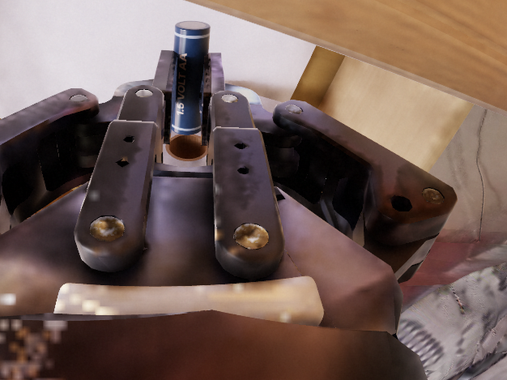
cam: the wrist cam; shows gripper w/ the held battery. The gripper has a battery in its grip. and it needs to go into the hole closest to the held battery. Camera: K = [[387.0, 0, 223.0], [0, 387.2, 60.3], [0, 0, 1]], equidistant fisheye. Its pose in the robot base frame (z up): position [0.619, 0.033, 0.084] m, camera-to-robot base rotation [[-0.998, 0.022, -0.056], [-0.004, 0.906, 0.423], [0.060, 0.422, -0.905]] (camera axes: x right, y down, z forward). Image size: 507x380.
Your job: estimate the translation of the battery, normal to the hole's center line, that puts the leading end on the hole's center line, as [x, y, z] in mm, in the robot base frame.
[-0.9, 0.1, 1.9]

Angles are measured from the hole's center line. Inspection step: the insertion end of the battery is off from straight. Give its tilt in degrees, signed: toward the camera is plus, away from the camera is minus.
4°

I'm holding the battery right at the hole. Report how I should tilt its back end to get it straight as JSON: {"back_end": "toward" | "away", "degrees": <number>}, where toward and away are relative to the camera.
{"back_end": "toward", "degrees": 4}

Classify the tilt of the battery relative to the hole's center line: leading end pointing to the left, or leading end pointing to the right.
Left

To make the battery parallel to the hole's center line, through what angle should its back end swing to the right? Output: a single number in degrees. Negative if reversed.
-2

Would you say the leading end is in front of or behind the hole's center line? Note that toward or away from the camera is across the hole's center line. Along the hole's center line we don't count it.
Behind

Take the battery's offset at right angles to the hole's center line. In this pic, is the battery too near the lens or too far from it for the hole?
Too far

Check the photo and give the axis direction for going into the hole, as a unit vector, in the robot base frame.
[0.06, 1.00, 0.00]
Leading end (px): [185, 129]
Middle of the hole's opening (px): [187, 146]
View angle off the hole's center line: 52°
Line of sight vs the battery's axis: 59°
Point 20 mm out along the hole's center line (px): [188, 109]
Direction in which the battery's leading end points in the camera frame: [-0.08, 0.93, 0.36]
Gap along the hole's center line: 8 mm
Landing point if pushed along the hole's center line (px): [185, 143]
